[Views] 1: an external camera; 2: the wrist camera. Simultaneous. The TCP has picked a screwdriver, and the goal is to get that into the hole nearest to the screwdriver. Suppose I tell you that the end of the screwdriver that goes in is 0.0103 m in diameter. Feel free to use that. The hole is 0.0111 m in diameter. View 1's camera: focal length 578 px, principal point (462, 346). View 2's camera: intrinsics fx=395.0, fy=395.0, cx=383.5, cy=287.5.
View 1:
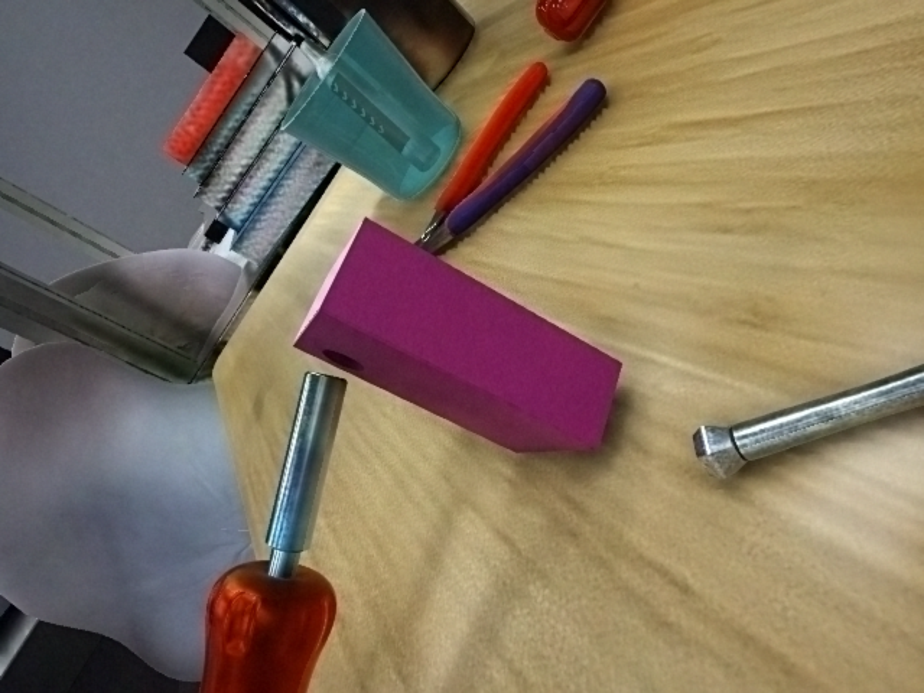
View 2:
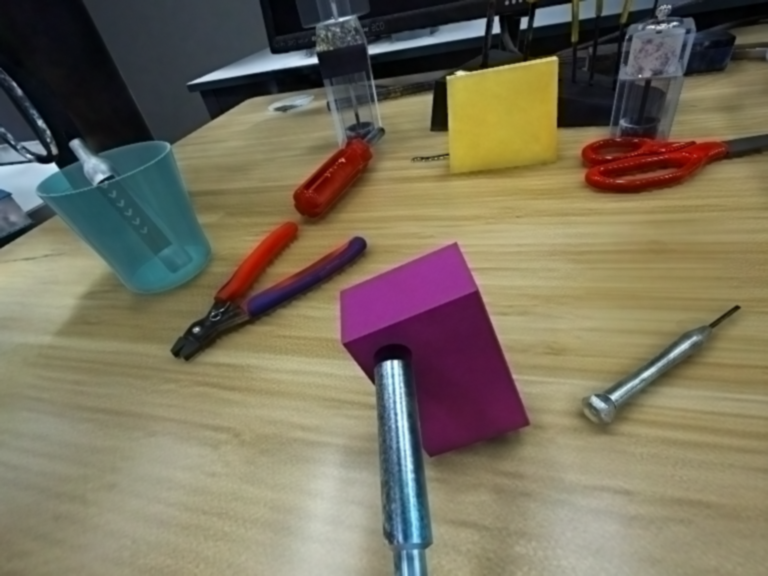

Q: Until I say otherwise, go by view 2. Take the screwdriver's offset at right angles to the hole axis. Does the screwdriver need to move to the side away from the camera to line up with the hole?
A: Yes
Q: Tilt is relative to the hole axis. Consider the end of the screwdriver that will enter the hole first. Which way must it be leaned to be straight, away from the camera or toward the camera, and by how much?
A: Away from the camera, 15.2°
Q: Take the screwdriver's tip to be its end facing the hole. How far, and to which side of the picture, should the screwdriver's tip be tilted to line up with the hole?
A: 3.7° to the left
